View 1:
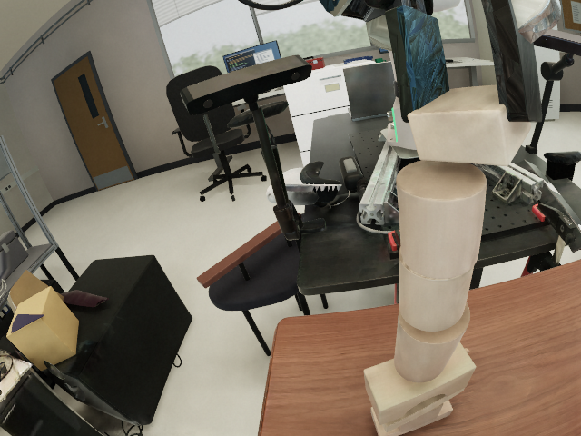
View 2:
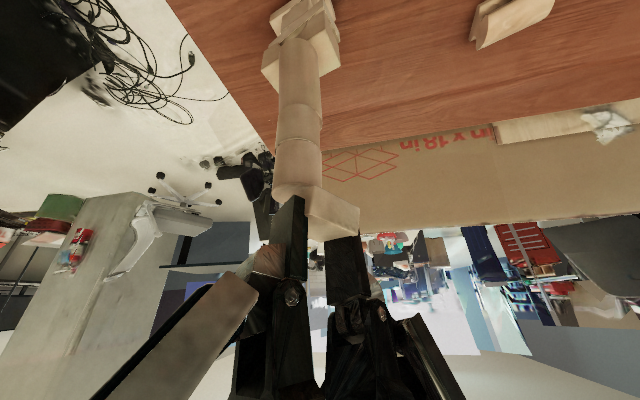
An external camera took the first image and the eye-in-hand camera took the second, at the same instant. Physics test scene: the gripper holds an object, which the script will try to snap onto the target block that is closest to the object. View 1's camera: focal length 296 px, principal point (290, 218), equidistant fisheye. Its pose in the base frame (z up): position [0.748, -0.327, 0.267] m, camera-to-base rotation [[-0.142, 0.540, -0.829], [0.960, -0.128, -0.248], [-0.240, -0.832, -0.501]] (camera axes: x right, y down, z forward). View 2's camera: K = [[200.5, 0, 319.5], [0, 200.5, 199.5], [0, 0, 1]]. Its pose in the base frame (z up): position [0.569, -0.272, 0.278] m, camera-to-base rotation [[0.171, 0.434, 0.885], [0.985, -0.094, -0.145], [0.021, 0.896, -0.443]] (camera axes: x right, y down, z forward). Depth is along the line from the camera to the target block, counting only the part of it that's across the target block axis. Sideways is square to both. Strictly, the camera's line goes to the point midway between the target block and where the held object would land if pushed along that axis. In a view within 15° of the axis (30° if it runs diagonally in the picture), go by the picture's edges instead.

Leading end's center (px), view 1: (479, 143)
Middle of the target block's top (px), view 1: (441, 175)
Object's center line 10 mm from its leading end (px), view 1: (473, 112)
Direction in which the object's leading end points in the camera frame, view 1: [0.39, 0.82, 0.41]
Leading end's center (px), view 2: (320, 204)
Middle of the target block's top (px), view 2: (296, 196)
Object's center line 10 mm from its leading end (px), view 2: (317, 222)
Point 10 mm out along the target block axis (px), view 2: (296, 212)
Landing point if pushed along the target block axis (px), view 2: (320, 191)
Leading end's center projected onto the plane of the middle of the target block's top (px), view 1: (478, 166)
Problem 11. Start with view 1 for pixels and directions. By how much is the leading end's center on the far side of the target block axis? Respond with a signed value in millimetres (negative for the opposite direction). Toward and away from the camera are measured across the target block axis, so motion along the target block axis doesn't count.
8.0
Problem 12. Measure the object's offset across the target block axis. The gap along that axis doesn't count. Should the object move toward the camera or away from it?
toward
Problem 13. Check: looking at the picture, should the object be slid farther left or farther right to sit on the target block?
Farther left
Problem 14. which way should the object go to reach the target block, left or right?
left
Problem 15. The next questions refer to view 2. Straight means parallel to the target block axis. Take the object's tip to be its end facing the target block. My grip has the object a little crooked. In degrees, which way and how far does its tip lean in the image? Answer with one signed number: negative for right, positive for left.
-10°
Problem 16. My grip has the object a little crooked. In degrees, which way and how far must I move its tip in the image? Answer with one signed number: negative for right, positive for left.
10°
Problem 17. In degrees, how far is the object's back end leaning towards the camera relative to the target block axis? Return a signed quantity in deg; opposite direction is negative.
1
